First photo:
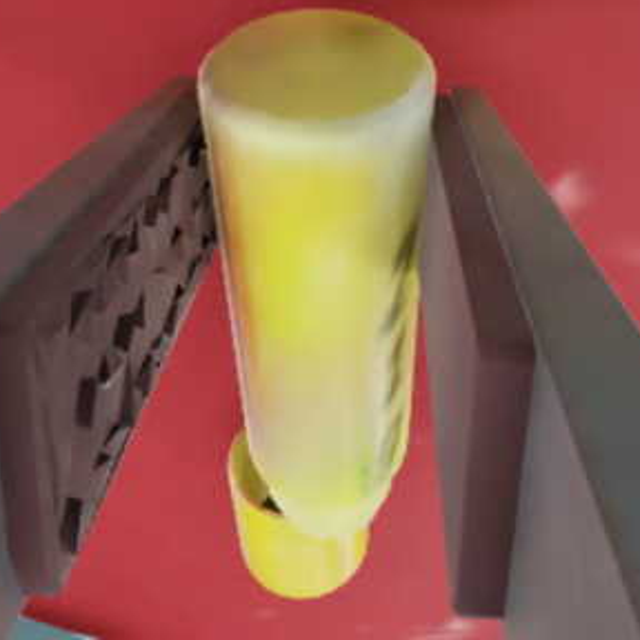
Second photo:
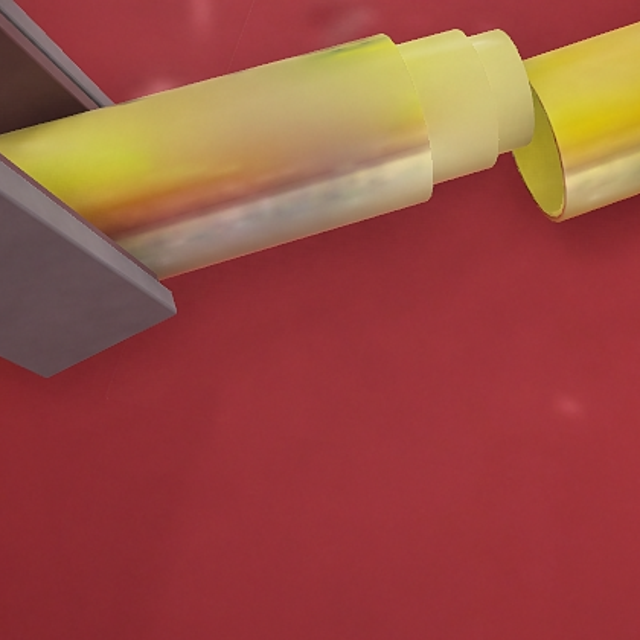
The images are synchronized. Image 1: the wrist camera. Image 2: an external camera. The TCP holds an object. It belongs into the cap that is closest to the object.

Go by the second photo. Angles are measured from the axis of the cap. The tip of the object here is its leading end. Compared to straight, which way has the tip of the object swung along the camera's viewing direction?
Away from the camera
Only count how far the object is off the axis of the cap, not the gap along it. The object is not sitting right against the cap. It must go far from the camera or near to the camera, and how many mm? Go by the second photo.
Far from the camera, by 2 mm.
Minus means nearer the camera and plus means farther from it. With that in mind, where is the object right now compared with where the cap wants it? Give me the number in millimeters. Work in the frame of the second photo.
-2 mm
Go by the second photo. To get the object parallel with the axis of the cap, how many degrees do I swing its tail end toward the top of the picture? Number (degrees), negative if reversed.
-2
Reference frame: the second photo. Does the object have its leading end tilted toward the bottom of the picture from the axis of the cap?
yes
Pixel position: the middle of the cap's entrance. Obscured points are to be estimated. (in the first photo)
(298,457)
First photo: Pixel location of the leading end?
(330,488)
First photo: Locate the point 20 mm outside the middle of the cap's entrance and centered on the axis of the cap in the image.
(291,381)
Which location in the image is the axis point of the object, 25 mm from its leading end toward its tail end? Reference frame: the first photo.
(327,398)
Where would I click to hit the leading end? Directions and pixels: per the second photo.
(510,88)
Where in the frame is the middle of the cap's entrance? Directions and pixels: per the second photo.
(532,144)
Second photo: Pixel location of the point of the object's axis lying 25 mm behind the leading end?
(346,134)
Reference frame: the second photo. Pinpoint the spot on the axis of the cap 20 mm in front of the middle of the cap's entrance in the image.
(406,187)
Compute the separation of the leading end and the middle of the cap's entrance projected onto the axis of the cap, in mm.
1 mm
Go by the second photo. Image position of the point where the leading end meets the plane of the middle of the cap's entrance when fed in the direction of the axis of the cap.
(518,85)
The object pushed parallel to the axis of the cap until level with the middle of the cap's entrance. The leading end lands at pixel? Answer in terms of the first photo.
(330,493)
